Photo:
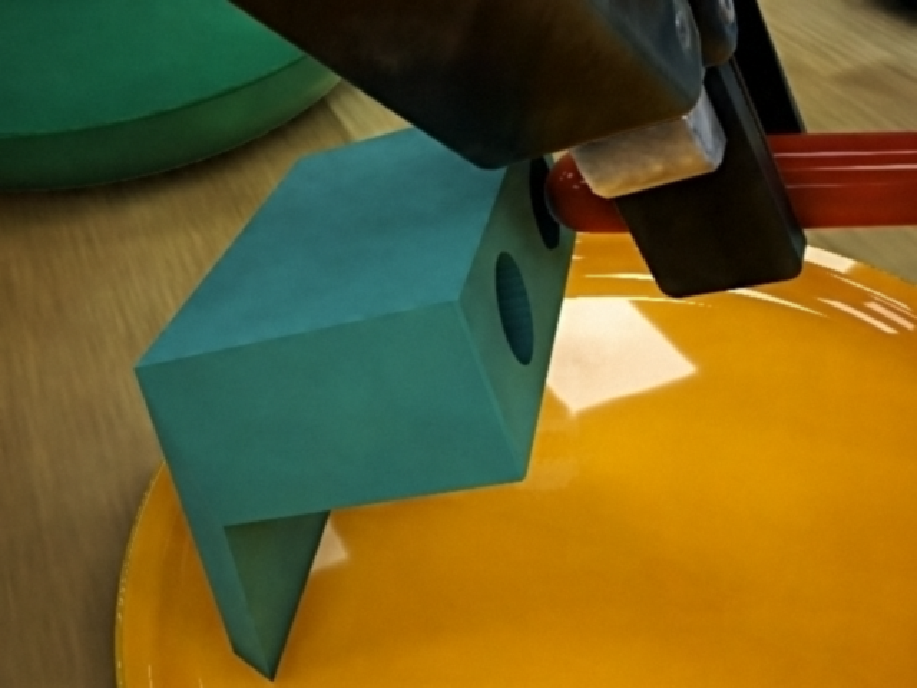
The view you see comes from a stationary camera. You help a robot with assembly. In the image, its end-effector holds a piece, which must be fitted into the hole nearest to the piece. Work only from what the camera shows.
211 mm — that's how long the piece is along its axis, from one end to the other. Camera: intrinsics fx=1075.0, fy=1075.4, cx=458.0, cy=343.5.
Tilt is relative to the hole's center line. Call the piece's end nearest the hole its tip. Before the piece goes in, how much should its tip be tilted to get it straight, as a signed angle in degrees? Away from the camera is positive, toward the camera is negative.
-5°

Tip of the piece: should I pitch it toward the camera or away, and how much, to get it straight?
Toward, 5°

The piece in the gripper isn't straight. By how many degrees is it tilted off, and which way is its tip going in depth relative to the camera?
5°, tip away from the camera

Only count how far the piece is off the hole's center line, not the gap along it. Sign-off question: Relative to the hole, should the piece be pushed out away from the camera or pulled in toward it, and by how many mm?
In toward the camera, 2.4 mm

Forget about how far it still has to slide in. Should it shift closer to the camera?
Yes

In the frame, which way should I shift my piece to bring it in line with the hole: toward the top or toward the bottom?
bottom

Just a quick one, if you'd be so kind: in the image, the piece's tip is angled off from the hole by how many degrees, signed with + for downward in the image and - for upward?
-11°

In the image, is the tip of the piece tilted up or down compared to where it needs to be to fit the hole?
up

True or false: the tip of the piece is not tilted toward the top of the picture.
False
